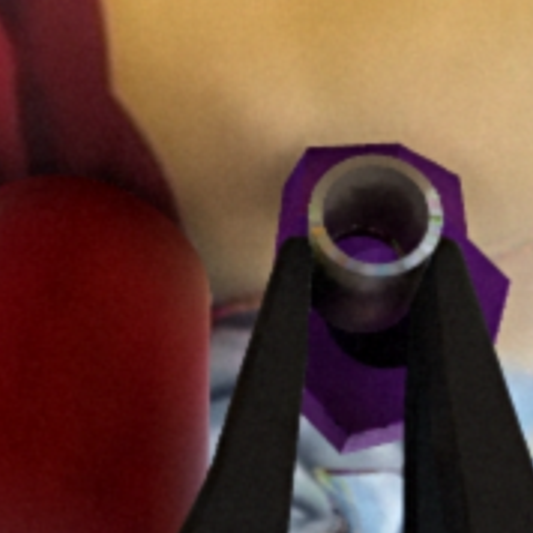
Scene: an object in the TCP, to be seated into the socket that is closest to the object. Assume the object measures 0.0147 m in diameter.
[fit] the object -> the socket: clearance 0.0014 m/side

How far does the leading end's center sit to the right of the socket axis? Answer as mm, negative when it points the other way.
-4.3
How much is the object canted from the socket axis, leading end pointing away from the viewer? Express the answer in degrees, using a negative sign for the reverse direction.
-4
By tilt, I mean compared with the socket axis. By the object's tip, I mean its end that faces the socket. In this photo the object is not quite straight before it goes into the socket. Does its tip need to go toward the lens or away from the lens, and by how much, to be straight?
Away from the lens, 4°
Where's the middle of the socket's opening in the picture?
(386, 307)
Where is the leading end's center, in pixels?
(361, 279)
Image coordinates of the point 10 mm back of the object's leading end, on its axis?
(368, 249)
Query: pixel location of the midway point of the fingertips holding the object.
(366, 255)
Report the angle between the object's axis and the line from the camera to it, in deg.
22°
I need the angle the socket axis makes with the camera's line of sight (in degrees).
16°
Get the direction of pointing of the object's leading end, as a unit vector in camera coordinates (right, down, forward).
[-0.18, 0.38, 0.91]
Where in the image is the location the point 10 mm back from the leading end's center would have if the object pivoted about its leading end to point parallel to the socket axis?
(367, 254)
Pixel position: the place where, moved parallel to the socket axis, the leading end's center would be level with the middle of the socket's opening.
(356, 301)
